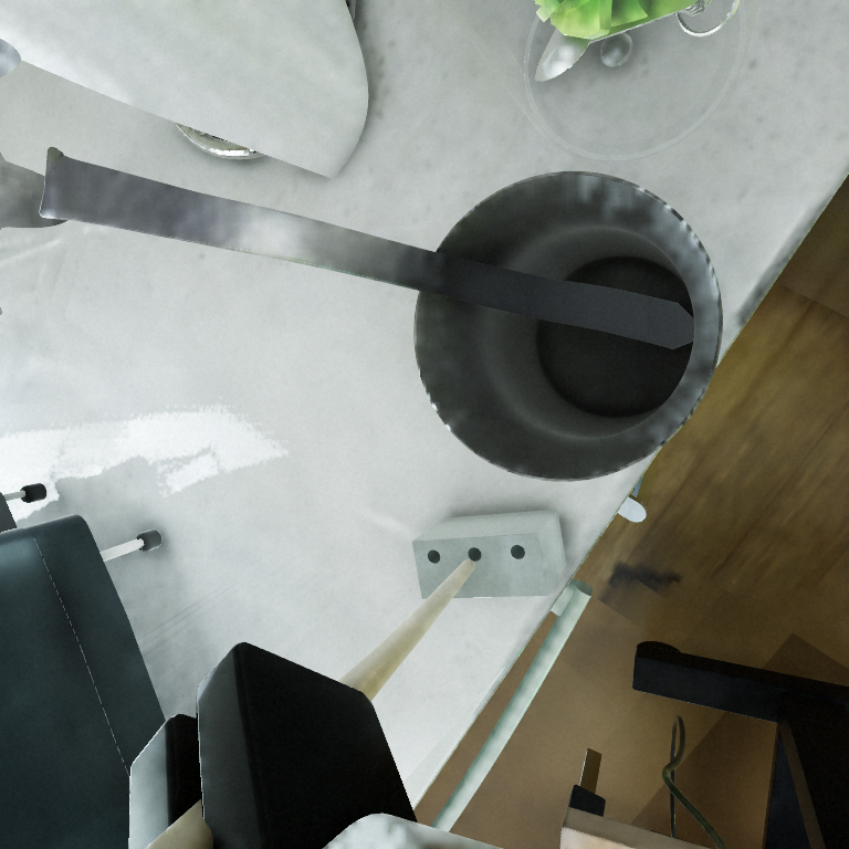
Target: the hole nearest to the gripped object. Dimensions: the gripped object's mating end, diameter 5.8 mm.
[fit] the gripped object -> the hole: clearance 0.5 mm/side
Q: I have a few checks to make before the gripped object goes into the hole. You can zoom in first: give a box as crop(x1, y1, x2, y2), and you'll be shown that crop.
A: crop(410, 510, 530, 630)
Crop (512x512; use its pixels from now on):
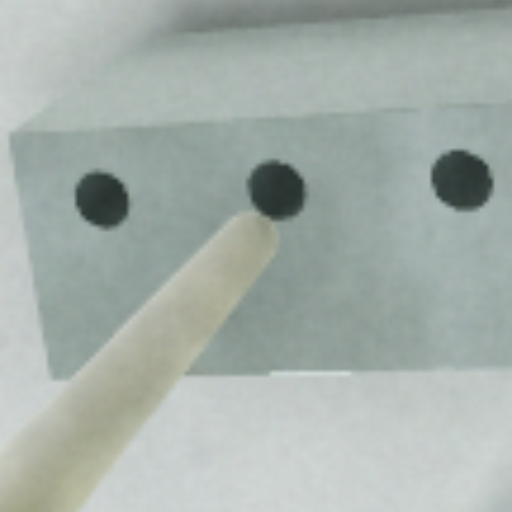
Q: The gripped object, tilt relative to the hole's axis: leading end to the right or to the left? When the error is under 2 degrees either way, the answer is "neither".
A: Left
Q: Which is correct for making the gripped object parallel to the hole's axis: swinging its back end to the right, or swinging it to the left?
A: Left
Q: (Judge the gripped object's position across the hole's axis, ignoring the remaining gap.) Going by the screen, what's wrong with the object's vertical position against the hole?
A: It's high
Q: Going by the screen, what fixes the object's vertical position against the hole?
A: Bring it lower
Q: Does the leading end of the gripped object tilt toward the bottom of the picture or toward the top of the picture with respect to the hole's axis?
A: Down
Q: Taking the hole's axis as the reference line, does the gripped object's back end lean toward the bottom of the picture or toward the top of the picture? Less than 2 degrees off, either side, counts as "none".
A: Up
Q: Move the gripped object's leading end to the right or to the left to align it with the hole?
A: Left
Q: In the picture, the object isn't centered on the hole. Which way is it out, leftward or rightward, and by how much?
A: Rightward, 3.9 mm
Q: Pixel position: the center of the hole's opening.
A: (276, 190)
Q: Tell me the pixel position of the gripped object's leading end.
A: (251, 238)
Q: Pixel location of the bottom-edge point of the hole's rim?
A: (276, 220)
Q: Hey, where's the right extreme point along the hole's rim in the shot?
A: (306, 194)
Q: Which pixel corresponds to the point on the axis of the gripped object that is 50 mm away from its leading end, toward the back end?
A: (192, 301)
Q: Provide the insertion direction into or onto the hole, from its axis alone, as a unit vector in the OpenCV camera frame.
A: [0.39, -0.12, 0.92]
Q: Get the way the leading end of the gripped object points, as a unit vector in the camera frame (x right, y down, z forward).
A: [0.17, 0.11, 0.98]
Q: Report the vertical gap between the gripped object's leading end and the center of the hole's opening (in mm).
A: 20.3 mm
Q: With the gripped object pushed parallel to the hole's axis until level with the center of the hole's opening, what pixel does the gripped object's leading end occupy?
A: (310, 180)
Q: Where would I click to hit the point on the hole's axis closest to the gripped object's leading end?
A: (217, 248)
